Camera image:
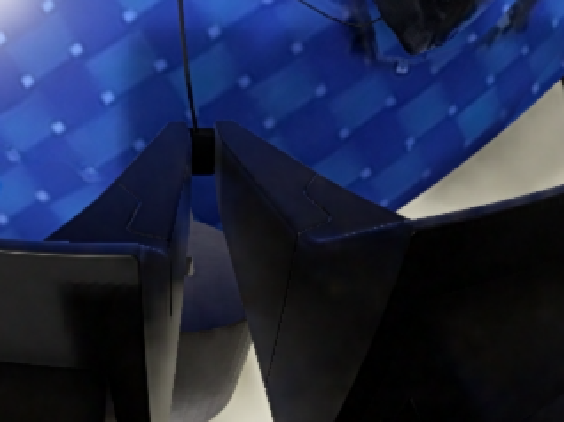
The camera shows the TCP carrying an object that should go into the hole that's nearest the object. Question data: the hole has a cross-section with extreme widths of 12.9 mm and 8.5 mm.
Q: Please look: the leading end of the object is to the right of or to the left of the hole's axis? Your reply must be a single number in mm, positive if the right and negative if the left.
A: +3.2
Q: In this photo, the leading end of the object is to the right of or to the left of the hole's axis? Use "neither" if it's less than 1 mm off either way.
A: Right
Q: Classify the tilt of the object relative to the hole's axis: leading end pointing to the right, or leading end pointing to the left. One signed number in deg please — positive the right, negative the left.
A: +8
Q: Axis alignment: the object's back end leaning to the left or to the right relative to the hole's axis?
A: Left
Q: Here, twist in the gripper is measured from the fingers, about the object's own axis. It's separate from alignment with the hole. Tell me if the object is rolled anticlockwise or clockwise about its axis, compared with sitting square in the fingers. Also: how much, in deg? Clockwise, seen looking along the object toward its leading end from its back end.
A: 5° clockwise
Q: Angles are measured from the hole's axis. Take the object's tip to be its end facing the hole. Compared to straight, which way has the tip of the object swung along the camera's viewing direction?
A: Away from the camera
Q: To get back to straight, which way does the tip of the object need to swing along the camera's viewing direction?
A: Toward the camera
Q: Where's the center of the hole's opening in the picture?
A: (167, 263)
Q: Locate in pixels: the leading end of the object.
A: (199, 171)
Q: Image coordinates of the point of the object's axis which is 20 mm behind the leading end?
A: (201, 94)
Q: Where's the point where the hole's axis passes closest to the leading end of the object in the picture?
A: (185, 170)
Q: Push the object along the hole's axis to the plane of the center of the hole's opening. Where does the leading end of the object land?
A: (180, 264)
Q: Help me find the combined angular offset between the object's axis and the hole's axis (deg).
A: 16
